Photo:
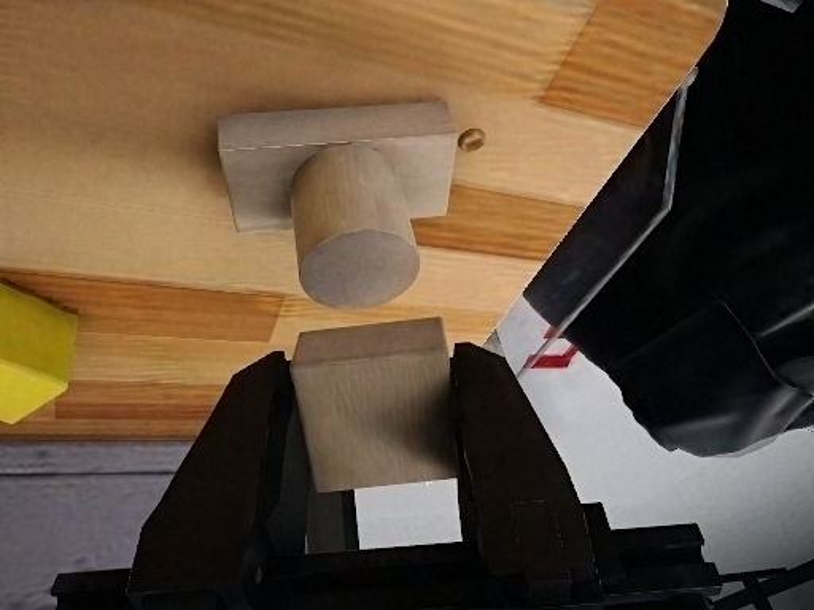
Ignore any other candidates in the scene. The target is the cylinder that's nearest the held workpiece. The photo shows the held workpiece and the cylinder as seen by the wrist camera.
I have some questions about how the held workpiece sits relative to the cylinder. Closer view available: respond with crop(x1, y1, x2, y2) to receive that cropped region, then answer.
crop(220, 200, 540, 520)
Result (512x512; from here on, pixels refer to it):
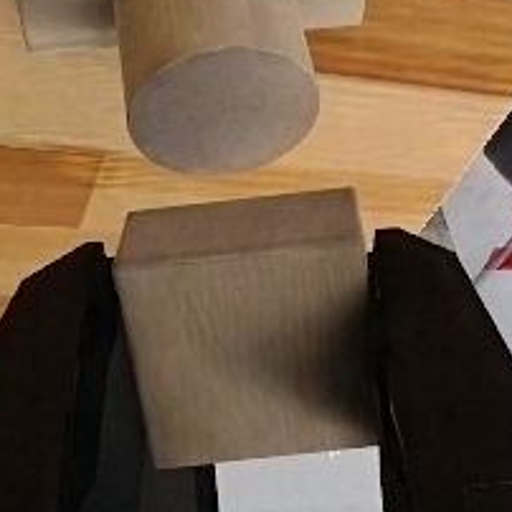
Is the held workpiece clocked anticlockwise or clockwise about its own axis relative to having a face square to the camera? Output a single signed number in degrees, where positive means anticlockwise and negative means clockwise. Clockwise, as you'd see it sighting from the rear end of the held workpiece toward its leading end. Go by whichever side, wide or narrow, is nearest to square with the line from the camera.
9
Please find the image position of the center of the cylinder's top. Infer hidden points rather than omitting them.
[225, 117]
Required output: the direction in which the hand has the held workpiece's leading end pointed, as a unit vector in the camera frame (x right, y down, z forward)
[-0.02, -0.40, 0.91]
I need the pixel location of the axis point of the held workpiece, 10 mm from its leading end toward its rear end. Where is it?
[254, 340]
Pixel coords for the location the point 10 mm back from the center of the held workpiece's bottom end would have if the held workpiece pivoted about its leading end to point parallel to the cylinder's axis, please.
[268, 365]
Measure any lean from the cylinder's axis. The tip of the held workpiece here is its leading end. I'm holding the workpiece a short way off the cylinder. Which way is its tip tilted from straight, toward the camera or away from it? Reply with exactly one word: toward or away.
away
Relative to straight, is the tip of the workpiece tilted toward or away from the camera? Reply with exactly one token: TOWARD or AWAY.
AWAY
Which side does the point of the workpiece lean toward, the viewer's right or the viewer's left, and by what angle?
The viewer's right, 6°
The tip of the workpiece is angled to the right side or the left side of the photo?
It is angled to the right side.
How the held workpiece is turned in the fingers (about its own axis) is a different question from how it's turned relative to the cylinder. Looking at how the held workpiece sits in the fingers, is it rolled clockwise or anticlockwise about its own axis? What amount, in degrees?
anticlockwise, 2°
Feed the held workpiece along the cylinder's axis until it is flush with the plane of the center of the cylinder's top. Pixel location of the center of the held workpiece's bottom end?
[224, 127]
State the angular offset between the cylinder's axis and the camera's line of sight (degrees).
50°
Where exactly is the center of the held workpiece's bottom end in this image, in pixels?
[255, 298]
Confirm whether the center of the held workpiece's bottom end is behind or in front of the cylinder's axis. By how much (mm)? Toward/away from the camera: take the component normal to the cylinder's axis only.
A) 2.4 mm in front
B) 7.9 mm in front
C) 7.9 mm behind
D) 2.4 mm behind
D
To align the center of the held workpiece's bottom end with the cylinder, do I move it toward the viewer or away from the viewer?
toward
